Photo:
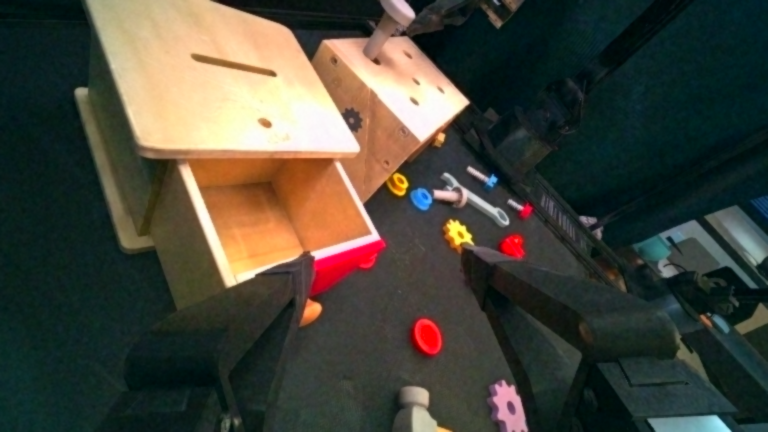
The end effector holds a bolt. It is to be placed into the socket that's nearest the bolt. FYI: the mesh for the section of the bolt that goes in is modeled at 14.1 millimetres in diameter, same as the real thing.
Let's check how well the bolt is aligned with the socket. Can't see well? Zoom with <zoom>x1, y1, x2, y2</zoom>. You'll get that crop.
<zoom>330, 0, 430, 100</zoom>
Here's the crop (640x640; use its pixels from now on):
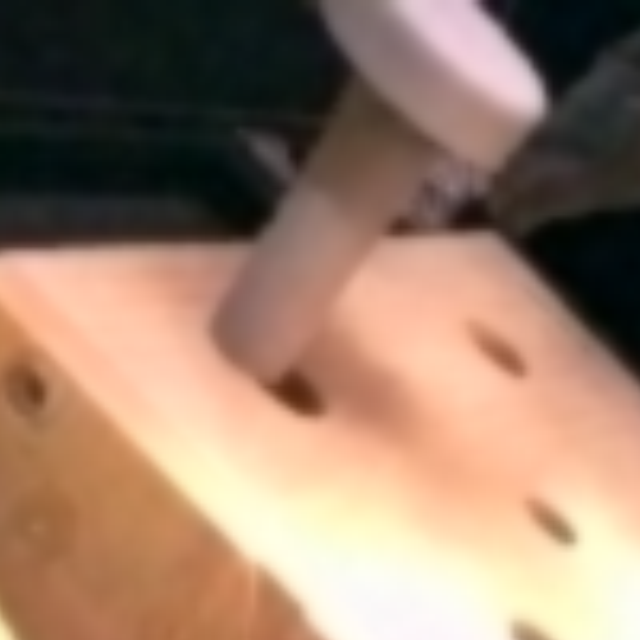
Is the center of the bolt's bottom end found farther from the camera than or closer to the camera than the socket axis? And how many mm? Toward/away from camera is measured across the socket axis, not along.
Hard to tell from this view: probably between 8 mm closer and 5 mm farther. A closer look or another angle would help.
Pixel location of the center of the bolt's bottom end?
(243, 352)
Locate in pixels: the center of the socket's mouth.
(282, 380)
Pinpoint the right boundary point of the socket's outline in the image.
(323, 414)
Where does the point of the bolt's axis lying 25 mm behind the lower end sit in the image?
(334, 214)
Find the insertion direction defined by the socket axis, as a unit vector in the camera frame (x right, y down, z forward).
[-0.58, 0.54, 0.61]
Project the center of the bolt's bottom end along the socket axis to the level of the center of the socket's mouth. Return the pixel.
(240, 357)
